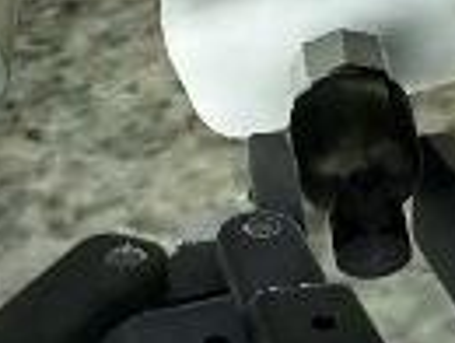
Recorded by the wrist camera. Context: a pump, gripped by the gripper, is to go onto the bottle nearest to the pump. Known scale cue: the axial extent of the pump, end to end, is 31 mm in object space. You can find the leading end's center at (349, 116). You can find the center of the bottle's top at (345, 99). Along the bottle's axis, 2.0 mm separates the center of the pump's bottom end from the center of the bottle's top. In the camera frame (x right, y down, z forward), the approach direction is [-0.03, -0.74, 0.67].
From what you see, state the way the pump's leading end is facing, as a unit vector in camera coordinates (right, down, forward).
[-0.02, -0.76, 0.65]
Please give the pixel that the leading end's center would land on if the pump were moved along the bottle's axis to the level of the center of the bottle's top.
(348, 108)
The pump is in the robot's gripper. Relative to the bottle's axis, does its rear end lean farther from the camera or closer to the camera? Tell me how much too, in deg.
farther, 1°
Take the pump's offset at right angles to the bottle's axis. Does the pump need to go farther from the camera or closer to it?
Closer to the camera, by 3.0 mm.
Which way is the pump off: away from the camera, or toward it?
away
